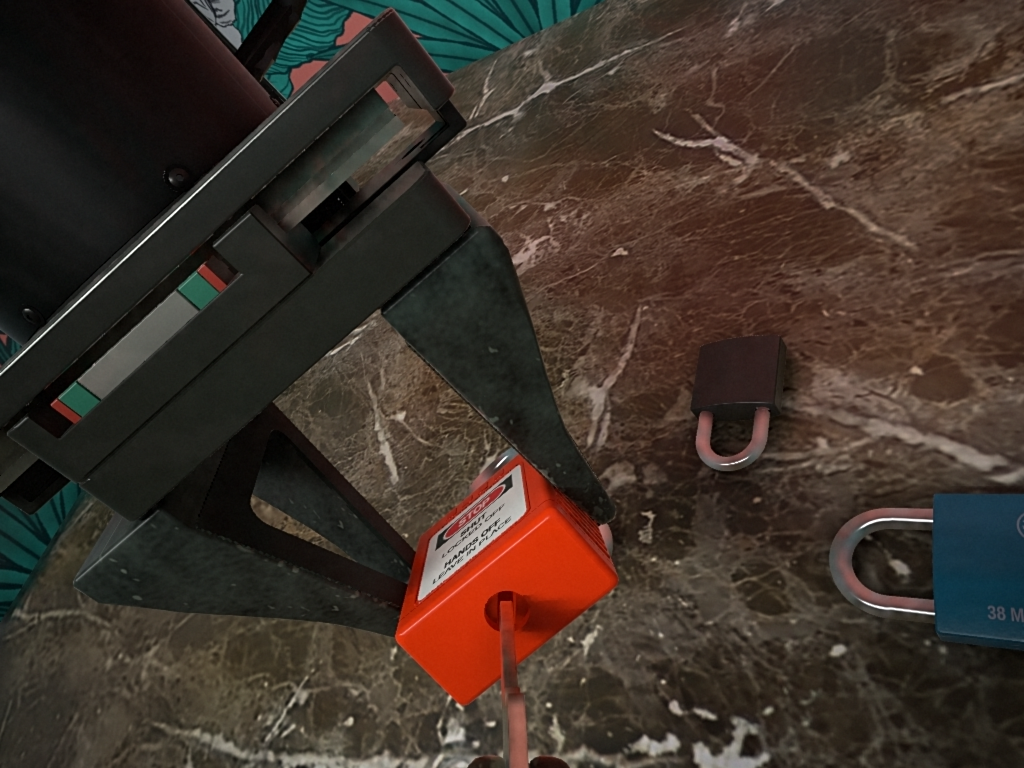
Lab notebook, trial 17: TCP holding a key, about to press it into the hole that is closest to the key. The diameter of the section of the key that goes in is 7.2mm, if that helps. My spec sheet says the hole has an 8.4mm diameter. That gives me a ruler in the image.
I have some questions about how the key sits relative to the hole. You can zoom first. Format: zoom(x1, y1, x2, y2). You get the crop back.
zoom(380, 550, 560, 730)
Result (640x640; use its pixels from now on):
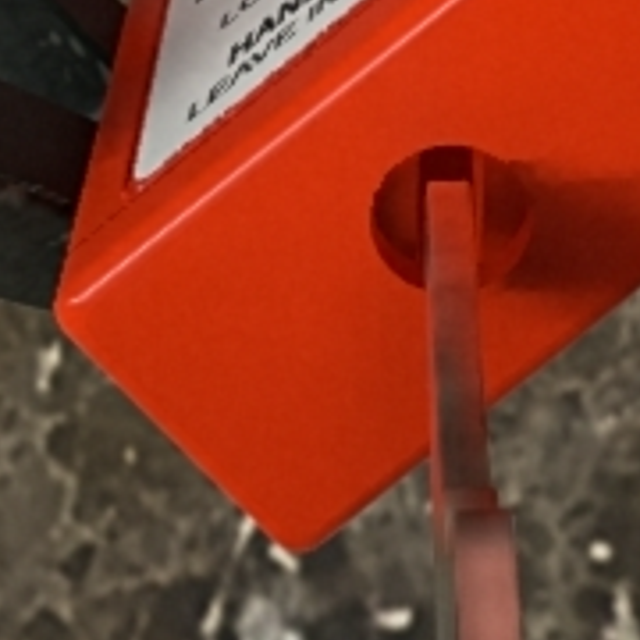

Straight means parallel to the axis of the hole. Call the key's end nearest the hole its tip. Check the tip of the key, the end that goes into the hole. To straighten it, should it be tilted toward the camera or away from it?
Away from it

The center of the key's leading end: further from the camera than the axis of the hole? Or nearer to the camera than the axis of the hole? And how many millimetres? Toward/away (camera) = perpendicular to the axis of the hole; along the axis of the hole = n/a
0 mm
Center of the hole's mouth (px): (450, 219)
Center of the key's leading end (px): (446, 214)
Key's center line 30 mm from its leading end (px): (467, 625)
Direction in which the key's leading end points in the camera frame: [-0.04, -0.22, 0.97]
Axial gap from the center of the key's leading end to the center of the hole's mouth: 0 mm
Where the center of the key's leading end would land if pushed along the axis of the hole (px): (446, 213)
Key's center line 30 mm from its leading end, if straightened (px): (464, 601)
